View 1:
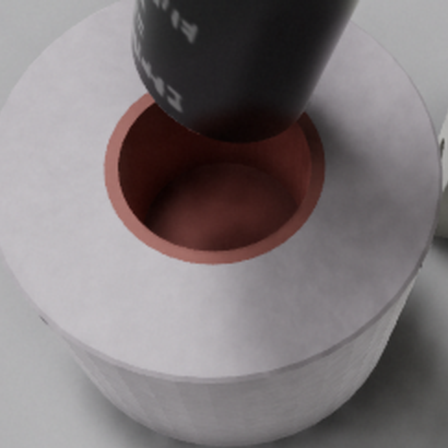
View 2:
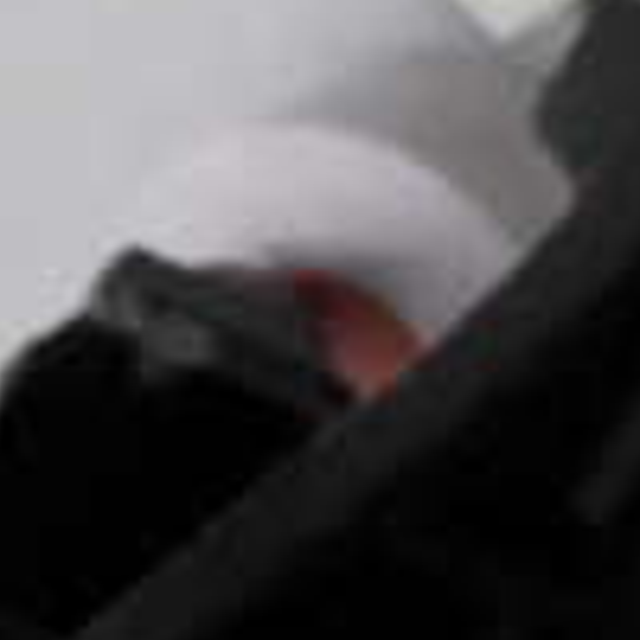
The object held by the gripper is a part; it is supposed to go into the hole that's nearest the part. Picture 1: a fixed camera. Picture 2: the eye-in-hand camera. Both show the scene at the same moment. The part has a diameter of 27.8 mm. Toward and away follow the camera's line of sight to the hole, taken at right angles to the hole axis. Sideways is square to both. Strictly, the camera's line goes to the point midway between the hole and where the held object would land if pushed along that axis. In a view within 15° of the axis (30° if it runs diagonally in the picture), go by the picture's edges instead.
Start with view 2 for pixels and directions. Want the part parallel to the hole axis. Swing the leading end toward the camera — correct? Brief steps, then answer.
If it were straight, the part would be seen about 40° from end-on
It's seen about 24° from end-on
Its back end leans 40 - 24 = 16° toward the camera, so its leading end points away from the camera
Answer: Yes
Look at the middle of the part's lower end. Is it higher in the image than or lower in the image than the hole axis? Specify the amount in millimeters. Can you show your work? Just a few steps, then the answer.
Leading end at [231, 364], hole at [317, 393]
Gap along the axis ≈ 10.9 mm
Pushed straight in, it lands at [273, 335]
Its miss has a component of 72.4 px up in the image
Scale that way ≈ 7.48 px/mm
Offset = 72.4 / 7.48 = 9.7 mm
Answer: Higher, 9.7 mm
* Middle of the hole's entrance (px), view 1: [214, 164]
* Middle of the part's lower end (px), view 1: [223, 63]
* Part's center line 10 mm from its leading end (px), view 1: [238, 12]
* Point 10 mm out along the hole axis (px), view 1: [209, 121]
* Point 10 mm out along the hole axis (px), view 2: [279, 422]
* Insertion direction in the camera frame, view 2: [0.59, -0.30, 0.75]
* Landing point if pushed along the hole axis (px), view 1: [228, 115]
